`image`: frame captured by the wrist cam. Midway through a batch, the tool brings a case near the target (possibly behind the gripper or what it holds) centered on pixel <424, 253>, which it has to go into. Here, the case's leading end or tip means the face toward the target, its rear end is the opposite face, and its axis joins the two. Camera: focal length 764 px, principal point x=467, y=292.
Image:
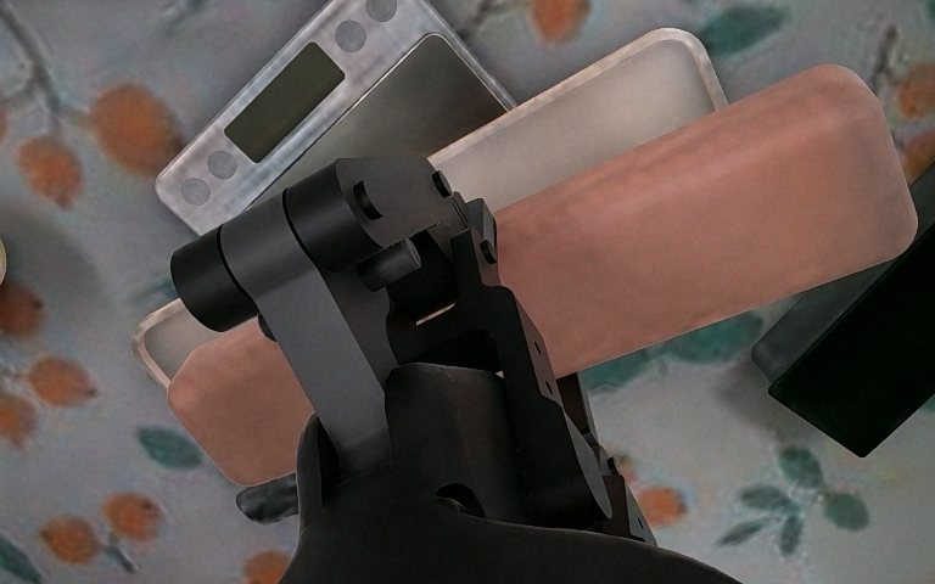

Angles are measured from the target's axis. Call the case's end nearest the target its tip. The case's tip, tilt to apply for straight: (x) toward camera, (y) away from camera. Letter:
y
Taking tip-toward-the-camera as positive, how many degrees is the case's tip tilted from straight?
5 degrees
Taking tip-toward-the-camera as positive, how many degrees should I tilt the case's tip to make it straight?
-5 degrees
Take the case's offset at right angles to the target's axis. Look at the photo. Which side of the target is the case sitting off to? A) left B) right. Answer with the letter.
B
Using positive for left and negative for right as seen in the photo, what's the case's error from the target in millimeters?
-19.7 mm
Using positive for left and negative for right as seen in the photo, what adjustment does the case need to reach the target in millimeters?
+19.7 mm
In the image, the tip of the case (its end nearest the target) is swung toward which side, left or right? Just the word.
right
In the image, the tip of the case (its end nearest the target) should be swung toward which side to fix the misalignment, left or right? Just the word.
left
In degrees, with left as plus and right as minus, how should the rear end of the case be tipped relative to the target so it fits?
-11°
